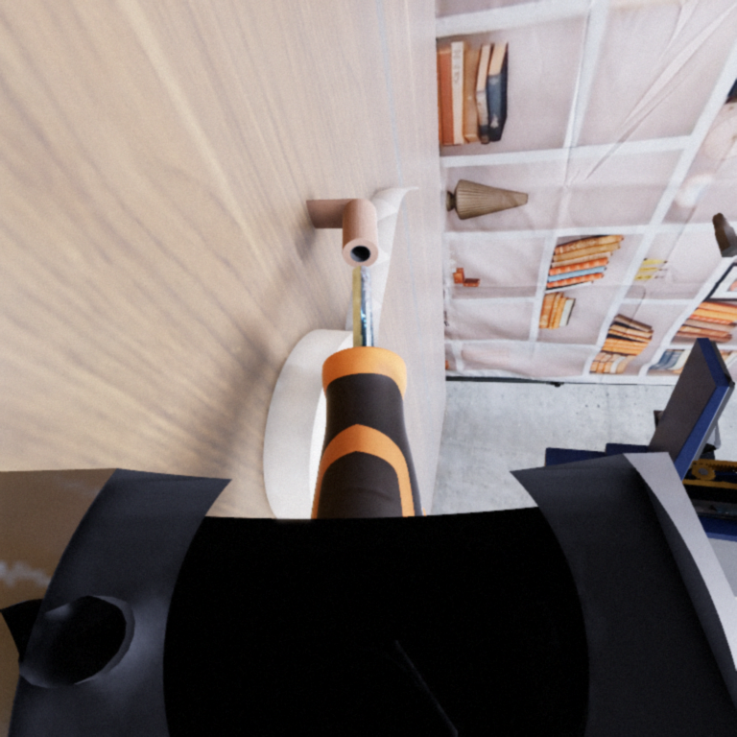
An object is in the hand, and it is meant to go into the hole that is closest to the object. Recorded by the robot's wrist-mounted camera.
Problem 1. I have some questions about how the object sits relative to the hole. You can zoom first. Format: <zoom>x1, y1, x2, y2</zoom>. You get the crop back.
<zoom>310, 240, 410, 340</zoom>
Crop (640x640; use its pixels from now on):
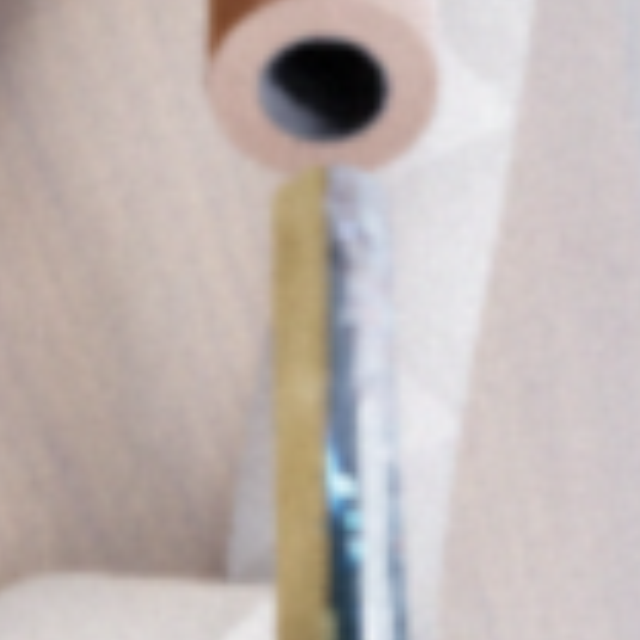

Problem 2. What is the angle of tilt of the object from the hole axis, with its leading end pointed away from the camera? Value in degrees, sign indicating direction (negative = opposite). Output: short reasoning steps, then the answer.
Leading end at x=331, y=205
30 mm back along its center line: x=340, y=553
If it were straight, that would be at x=339, y=532
The difference has a component of 22.3 px farther from the camera
At about 10.19 px/mm, that's 22.3 / 10.19 = 2.2 mm
Its back end leans asin(2.2 / 30) = 4° that way, so its leading end points closer to the camera
Answer: -4

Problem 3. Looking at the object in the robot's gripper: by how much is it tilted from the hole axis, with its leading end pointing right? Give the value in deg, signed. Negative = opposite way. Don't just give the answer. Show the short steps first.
Leading end at x=331, y=205
30 mm back along its center line: x=340, y=553
If it were straight, that would be at x=339, y=532
The difference has a component of 0.8 px right
At about 15.67 px/mm, that's 0.8 / 15.67 = 0.1 mm
Its back end leans asin(0.1 / 30) = 0° that way
Answer: 0
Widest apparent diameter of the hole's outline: 124 px
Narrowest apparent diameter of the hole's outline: 100 px
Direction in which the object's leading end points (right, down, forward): [-0.03, -0.87, 0.49]
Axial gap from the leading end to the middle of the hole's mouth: 11.5 mm
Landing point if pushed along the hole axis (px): x=328, y=96
